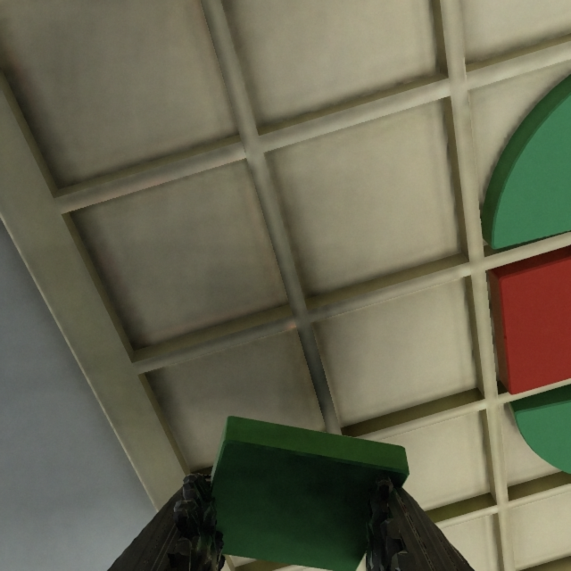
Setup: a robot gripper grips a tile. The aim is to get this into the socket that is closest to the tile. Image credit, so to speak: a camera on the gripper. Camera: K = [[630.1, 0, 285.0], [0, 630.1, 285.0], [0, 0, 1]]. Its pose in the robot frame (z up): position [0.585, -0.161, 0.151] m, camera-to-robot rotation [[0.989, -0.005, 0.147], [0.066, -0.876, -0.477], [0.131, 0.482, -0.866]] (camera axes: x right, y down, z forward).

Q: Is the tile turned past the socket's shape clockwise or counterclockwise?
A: clockwise
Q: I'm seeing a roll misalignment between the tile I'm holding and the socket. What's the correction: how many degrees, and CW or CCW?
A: 28° CCW
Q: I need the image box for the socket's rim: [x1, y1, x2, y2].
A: [135, 326, 332, 486]
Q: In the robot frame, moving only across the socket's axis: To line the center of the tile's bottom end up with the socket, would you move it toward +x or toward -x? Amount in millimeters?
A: 7 mm -x
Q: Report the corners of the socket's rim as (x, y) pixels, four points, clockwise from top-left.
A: [135, 373], [296, 326], [332, 445], [190, 486]
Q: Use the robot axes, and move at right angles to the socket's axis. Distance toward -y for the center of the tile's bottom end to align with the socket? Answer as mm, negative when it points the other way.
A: 1
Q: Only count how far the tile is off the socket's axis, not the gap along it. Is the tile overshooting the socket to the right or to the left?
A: right
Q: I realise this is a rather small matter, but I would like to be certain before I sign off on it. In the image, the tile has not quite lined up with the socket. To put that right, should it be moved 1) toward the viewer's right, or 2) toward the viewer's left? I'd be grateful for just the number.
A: 2
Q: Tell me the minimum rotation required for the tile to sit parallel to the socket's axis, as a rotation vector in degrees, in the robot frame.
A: [-7, 8, 0]
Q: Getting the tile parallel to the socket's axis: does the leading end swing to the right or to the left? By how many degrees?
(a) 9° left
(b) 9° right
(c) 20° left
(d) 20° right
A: a
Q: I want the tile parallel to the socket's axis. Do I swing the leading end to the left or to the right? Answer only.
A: Left
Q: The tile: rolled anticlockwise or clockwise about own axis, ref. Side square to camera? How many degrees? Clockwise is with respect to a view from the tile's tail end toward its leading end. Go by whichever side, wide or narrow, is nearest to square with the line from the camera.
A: 14° clockwise
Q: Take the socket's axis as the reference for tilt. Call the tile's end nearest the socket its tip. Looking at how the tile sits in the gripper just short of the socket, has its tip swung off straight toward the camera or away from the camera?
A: Its tip has swung 5° toward the camera.
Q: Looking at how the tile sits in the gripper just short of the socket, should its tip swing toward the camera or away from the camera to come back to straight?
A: Its tip should swing 5° away from the camera.
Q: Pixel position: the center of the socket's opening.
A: [240, 411]
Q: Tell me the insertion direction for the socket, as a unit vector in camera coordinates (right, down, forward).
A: [-0.13, -0.48, 0.87]
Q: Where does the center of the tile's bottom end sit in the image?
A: [295, 486]
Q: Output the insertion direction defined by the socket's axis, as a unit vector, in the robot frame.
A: [0.00, 0.00, -1.00]
